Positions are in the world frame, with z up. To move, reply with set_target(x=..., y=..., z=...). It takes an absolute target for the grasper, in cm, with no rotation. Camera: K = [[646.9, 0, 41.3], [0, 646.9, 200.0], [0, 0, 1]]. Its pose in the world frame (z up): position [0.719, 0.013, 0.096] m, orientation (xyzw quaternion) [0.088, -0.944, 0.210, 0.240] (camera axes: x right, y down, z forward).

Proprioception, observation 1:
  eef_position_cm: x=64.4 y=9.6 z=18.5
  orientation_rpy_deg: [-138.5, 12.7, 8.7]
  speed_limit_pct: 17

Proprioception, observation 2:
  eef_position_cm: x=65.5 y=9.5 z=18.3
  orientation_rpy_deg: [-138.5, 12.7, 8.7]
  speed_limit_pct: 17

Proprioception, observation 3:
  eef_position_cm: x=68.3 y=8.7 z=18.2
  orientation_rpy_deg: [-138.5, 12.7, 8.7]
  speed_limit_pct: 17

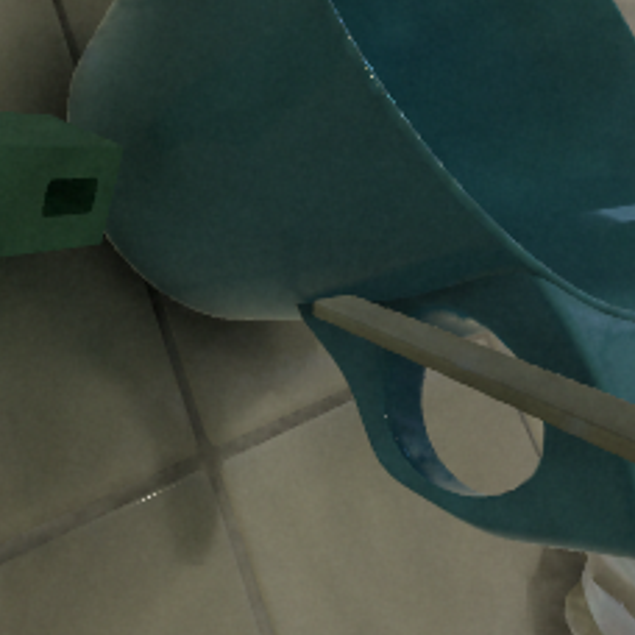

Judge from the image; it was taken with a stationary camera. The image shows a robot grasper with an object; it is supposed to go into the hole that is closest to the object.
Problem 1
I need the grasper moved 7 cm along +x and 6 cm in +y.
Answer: set_target(x=75.3, y=14.7, z=18.2)
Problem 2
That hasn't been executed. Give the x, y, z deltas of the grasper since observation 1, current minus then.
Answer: x=3.9 y=-0.9 z=-0.3
